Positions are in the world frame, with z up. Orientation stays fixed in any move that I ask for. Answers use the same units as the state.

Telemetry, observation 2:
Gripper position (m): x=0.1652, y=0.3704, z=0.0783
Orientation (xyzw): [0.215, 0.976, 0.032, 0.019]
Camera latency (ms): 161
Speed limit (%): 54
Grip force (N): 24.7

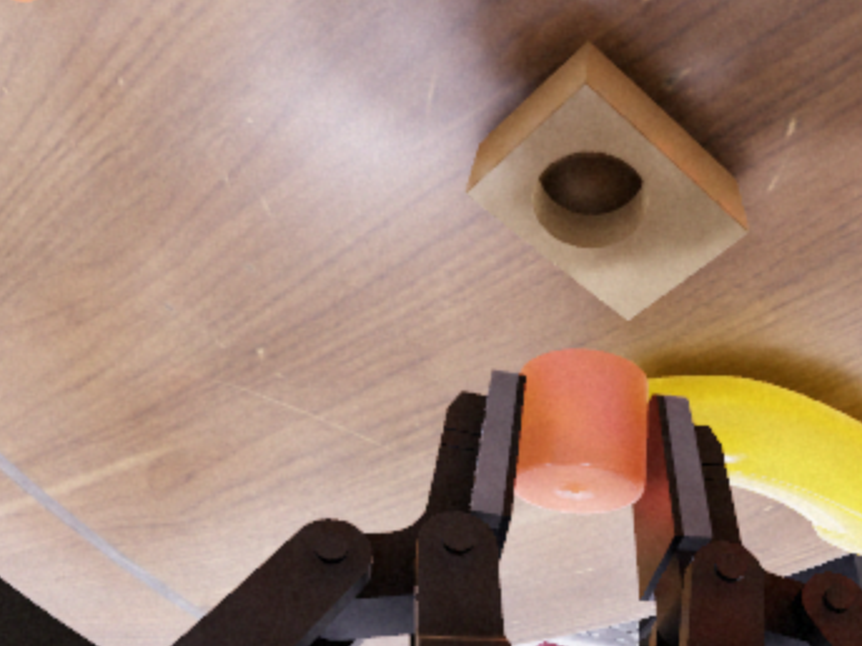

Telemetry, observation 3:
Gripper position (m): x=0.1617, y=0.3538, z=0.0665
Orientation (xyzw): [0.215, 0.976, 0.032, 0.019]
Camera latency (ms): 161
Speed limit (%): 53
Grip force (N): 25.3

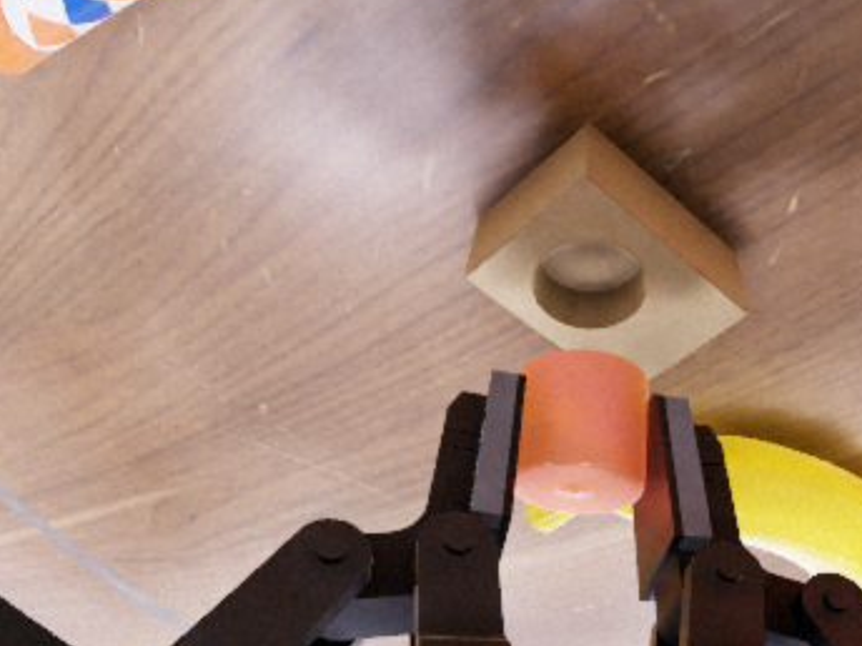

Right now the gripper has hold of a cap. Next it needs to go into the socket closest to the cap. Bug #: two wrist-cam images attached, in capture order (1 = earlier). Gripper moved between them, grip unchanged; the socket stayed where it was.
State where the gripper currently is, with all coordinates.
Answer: x=0.1617, y=0.3538, z=0.0665
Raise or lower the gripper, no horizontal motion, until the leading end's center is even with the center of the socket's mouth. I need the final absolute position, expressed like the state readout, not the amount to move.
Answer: x=0.1617, y=0.3538, z=0.0342
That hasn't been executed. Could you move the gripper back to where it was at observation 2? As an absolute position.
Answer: x=0.1652, y=0.3704, z=0.0783
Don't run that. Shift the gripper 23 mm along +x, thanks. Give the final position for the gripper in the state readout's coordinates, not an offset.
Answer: x=0.1847, y=0.3538, z=0.0665
